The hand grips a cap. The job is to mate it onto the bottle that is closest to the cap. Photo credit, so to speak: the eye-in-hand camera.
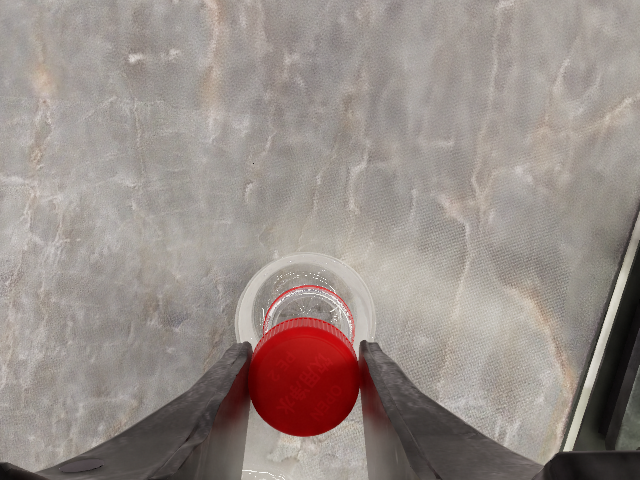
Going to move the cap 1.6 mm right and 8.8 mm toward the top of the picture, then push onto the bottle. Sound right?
Not yet. Swing the cap's back end 9 deg toward the top of the picture, pivoting on its leading end. Then make that move, and push it straight on.
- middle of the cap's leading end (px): [304, 370]
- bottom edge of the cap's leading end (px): [304, 423]
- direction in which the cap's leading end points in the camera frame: [-0.03, -0.06, 1.00]
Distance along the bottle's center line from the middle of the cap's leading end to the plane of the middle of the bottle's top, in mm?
Unclear from nearly end-on: about 6 to 23 mm. A look from the side would settle it.
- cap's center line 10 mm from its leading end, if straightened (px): [304, 376]
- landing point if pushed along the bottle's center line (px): [303, 365]
